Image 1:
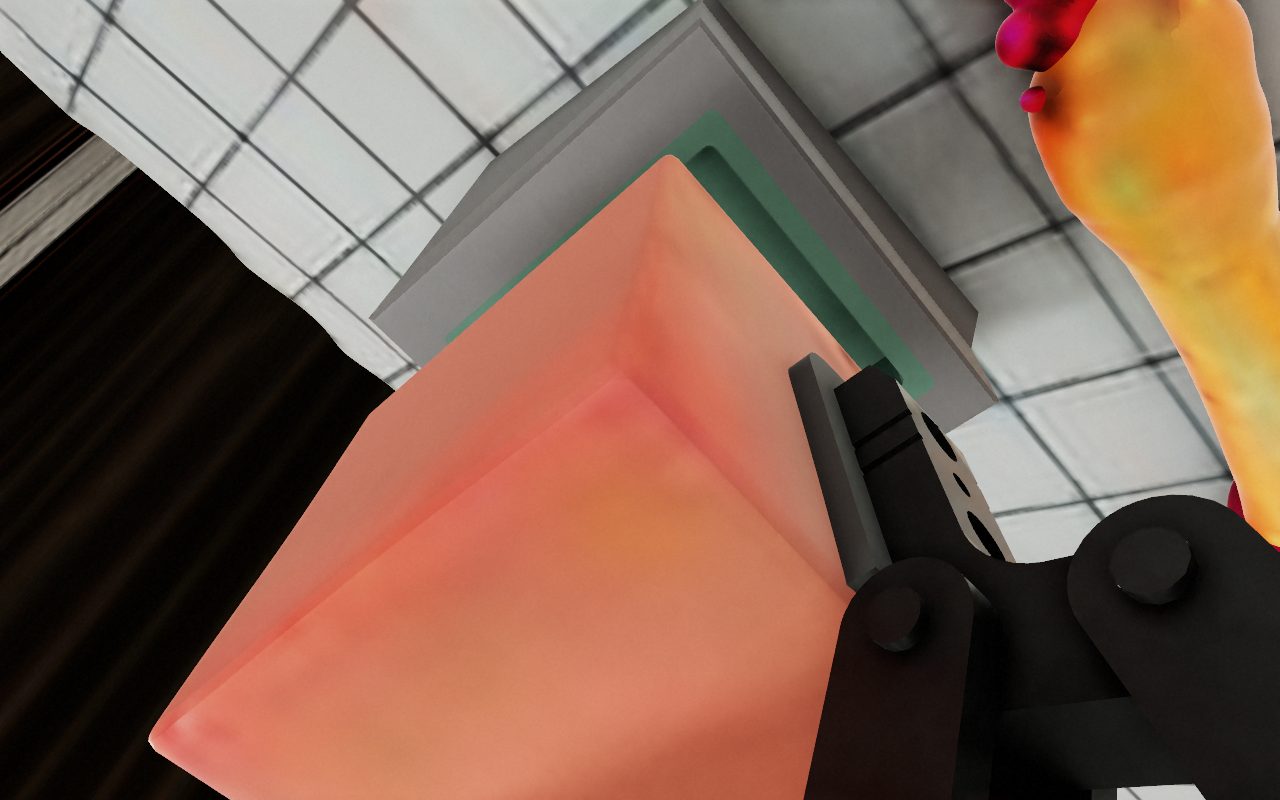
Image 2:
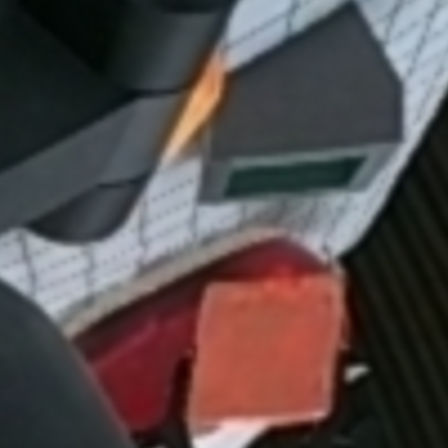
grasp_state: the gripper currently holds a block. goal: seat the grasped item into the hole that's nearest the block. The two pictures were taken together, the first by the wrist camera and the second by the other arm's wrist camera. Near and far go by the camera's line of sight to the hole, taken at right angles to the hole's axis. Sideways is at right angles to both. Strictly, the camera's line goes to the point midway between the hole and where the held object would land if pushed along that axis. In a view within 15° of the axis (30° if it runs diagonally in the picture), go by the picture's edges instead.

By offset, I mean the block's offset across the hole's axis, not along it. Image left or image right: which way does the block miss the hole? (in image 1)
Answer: Image left

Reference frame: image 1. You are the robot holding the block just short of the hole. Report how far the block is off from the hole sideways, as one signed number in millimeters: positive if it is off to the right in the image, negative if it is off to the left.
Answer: -6 mm

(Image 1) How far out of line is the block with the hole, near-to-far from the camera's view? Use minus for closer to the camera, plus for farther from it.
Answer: -13 mm

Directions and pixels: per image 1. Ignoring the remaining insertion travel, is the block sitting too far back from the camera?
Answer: No.

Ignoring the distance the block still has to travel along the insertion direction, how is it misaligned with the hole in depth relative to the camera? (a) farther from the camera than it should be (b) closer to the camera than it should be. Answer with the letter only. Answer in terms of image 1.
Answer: b
